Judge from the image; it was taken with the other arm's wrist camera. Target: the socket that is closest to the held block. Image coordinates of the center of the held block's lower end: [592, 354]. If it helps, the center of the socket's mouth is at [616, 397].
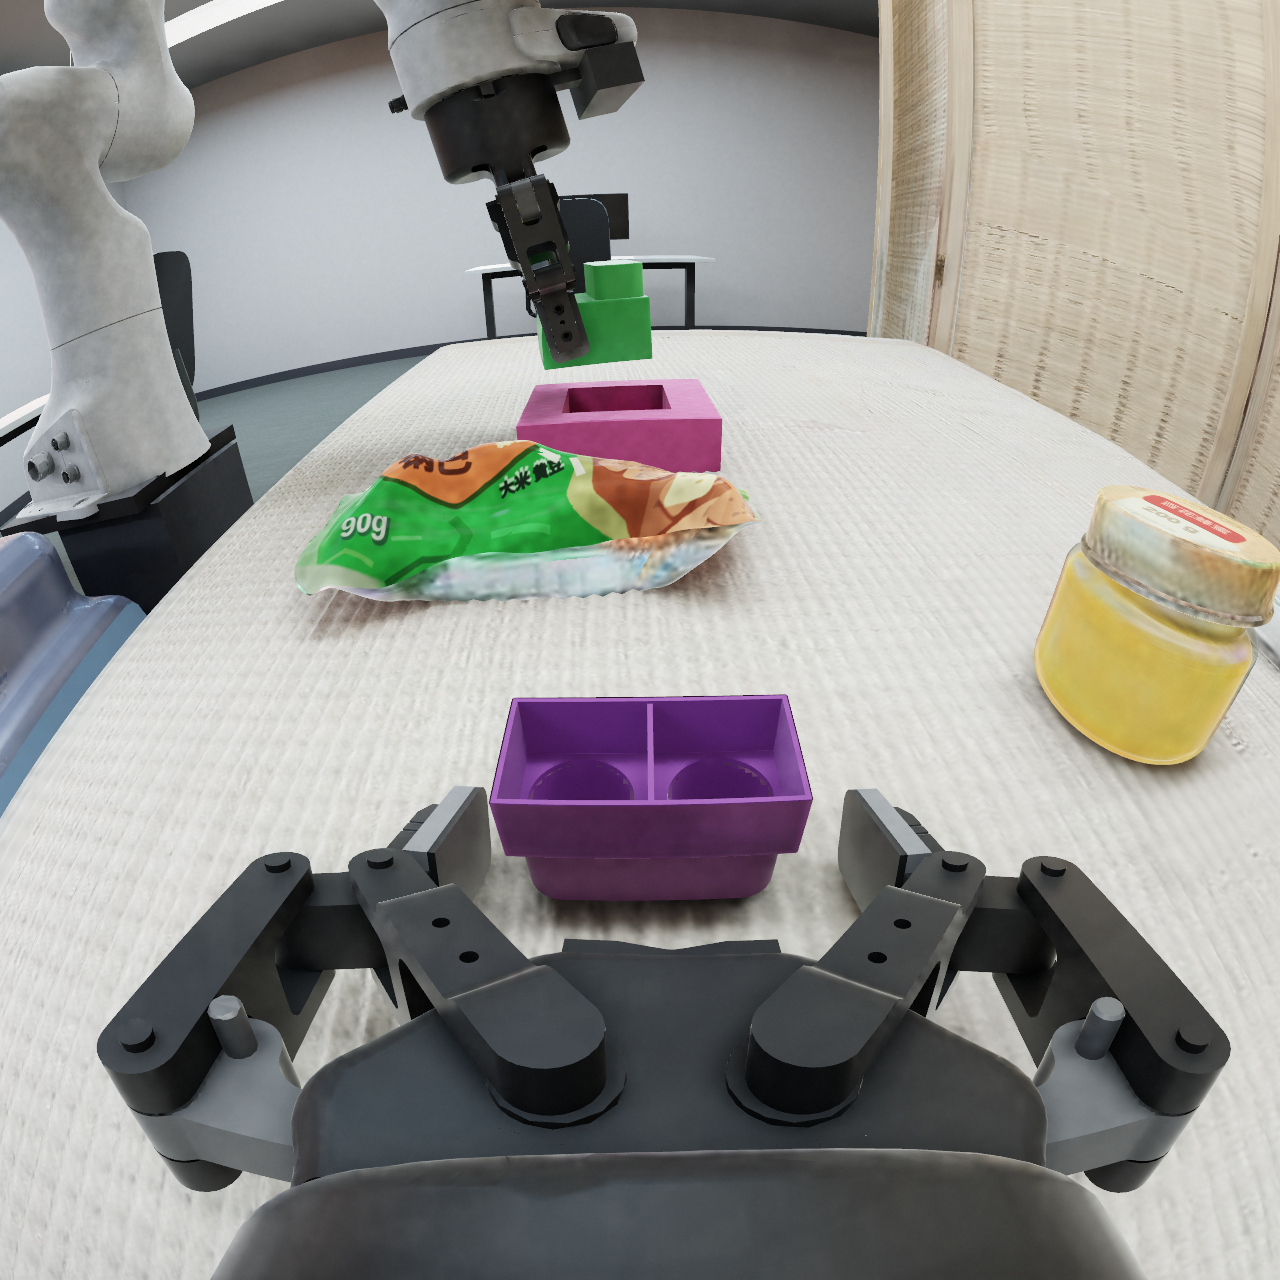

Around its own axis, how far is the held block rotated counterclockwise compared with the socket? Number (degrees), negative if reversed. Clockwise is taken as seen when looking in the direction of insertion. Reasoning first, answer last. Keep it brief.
Across its lower end, its midline runs from [541, 360] to [642, 349]
Matched to the socket, that would run from [541, 359] to [643, 351]
So it's rolled about 8° counterclockwise
Final answer: 8
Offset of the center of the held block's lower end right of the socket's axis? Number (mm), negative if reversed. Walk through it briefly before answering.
Lower end at [592, 354], socket at [616, 397]
Gap along the axis ≈ 29.3 mm
Pushed straight in, it lands at [594, 398]
Its miss has a component of 21.7 px left
Scale that way ≈ 1.58 px/mm
Offset = 21.7 / 1.58 = 13.7 mm
Final answer: -13.7
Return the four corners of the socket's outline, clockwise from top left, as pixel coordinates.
[568, 388], [662, 384], [671, 409], [561, 413]
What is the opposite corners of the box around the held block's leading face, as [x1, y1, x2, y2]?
[539, 342, 652, 370]
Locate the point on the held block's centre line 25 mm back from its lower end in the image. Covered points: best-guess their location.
[589, 315]
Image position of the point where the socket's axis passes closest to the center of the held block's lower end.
[614, 353]
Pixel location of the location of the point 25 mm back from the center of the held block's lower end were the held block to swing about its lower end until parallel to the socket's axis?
[590, 315]
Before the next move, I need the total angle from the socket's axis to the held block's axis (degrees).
2
